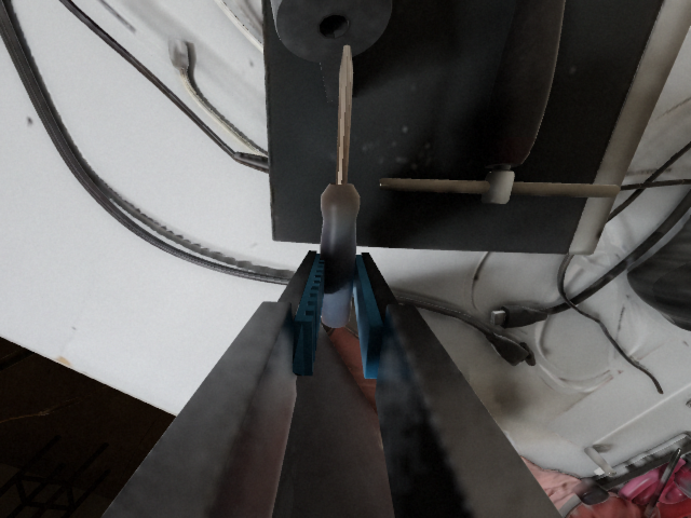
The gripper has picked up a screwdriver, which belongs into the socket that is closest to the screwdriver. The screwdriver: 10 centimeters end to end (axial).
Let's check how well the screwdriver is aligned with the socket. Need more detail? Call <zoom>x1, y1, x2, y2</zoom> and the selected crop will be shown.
<zoom>250, 0, 440, 190</zoom>
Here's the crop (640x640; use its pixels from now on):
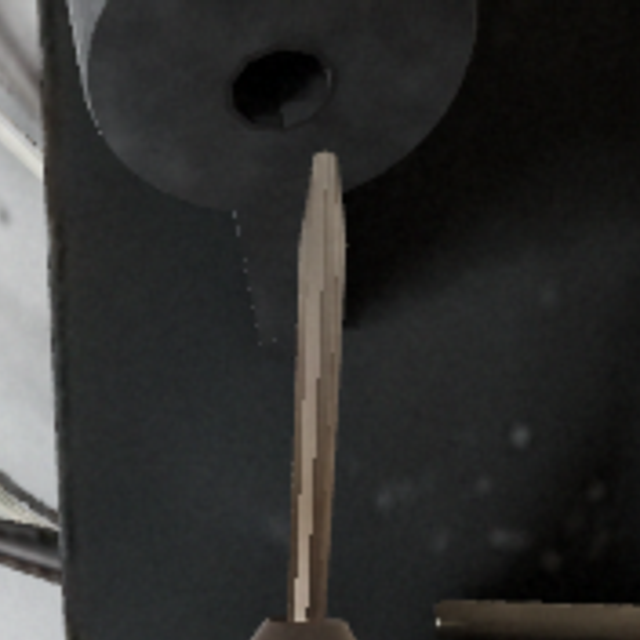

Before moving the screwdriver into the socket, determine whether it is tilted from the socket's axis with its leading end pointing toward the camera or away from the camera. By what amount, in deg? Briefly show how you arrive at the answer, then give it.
If it were straight, the screwdriver would be seen about 62° from end-on
It's seen about 70° from end-on
Its back end leans 70 - 62 = 8° away from the camera, so its leading end points toward the camera
Answer: Toward, 8 degrees

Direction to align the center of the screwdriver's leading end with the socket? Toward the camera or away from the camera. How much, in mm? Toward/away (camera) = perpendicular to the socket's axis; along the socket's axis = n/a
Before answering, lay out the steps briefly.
Leading end at (326, 149), socket at (281, 91)
Gap along the axis ≈ 3.2 mm
Pushed straight in, it lands at (321, 100)
Its miss has a component of 17.2 px away from the camera
Scale that way ≈ 9.75 px/mm
Offset = 17.2 / 9.75 = 1.8 mm
Answer: Toward, 1.8 mm

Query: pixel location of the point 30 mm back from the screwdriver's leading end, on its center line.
(310, 555)

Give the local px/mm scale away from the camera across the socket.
10.0

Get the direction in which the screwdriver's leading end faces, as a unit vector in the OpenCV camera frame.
[0.05, -0.89, -0.45]

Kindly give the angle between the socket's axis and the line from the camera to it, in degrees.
59 degrees

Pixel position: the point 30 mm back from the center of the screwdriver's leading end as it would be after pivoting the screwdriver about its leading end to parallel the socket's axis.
(366, 550)

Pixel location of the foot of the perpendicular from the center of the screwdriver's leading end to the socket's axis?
(286, 142)
